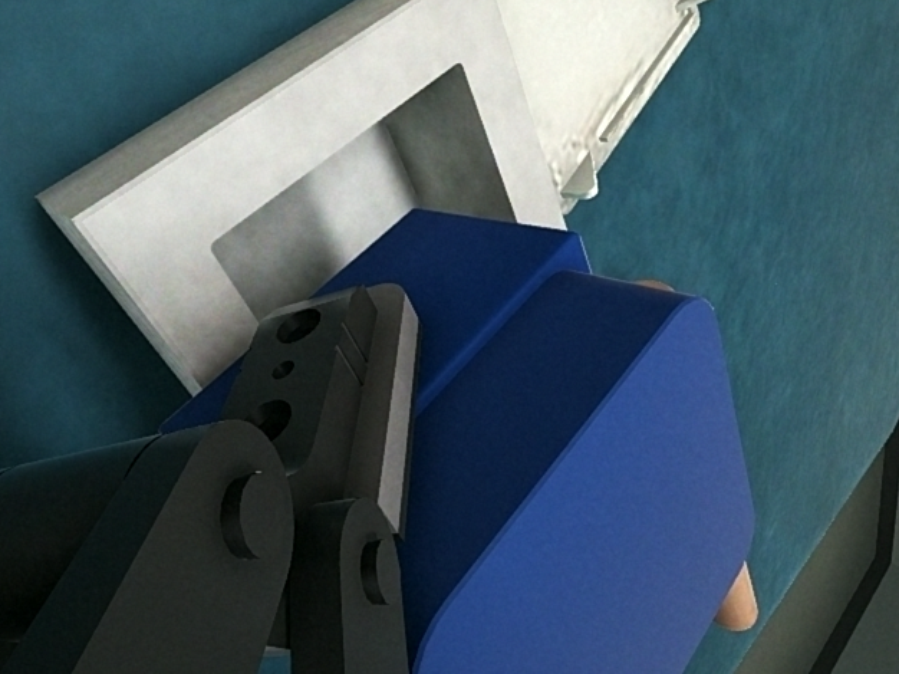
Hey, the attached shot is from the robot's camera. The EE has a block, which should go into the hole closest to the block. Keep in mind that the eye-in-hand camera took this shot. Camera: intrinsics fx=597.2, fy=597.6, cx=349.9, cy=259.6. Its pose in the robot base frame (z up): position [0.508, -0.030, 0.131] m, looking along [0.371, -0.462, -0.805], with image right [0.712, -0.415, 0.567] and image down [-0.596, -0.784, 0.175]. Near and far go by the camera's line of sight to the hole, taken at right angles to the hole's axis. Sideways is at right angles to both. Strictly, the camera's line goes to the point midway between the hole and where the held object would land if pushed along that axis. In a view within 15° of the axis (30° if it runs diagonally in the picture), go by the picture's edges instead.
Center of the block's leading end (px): (370, 419)
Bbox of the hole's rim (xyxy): [207, 60, 544, 485]
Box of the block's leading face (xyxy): [154, 204, 510, 624]
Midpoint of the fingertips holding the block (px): (431, 458)
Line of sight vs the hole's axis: 43°
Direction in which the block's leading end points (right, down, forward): [-0.57, -0.16, 0.81]
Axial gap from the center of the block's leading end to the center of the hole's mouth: 1.6 mm
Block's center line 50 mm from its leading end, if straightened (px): (583, 559)
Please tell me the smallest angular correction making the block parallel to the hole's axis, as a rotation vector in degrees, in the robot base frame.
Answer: [0, -1, 0]
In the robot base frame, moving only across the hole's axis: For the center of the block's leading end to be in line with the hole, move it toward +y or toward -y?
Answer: +y
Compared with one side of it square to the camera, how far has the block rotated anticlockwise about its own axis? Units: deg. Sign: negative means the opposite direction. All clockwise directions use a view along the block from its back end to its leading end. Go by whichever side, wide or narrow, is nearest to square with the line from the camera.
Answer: -19
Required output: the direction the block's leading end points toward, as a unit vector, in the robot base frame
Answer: [-0.01, -0.01, -1.00]
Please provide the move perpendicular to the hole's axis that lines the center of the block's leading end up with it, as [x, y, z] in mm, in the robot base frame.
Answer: [24.4, 18.4, 0.0]
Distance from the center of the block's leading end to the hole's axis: 30.5 mm
